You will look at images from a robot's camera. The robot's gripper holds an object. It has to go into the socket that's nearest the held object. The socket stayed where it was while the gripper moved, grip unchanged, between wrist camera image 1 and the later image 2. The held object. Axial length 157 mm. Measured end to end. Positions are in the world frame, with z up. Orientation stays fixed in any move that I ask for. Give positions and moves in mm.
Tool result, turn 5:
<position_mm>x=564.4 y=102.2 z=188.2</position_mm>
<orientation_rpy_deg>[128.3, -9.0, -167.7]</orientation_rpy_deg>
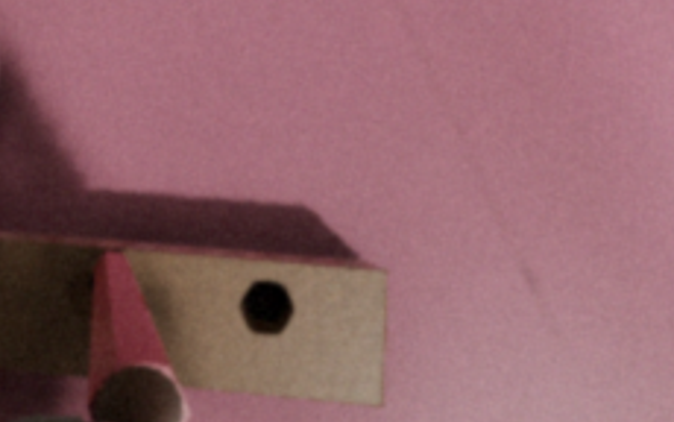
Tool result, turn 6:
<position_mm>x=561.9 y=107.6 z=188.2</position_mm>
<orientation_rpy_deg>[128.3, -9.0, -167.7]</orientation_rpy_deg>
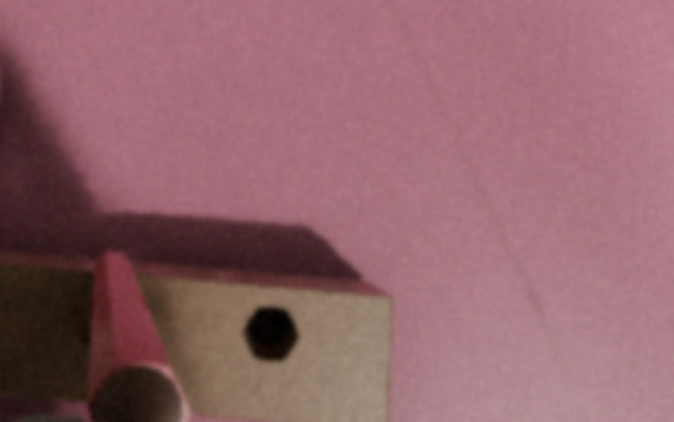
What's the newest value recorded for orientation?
[128.3, -9.0, -167.7]

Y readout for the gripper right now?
107.6
